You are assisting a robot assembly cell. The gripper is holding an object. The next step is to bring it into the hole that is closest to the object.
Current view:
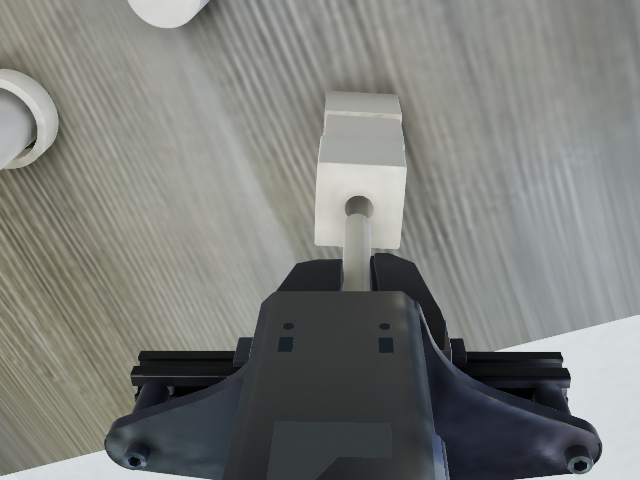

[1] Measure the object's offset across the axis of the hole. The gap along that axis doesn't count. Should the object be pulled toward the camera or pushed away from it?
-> pulled

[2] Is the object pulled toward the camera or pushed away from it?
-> pushed

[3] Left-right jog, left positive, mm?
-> -0.7 mm

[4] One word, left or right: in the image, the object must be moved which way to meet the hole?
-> right

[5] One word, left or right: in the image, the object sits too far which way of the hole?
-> left
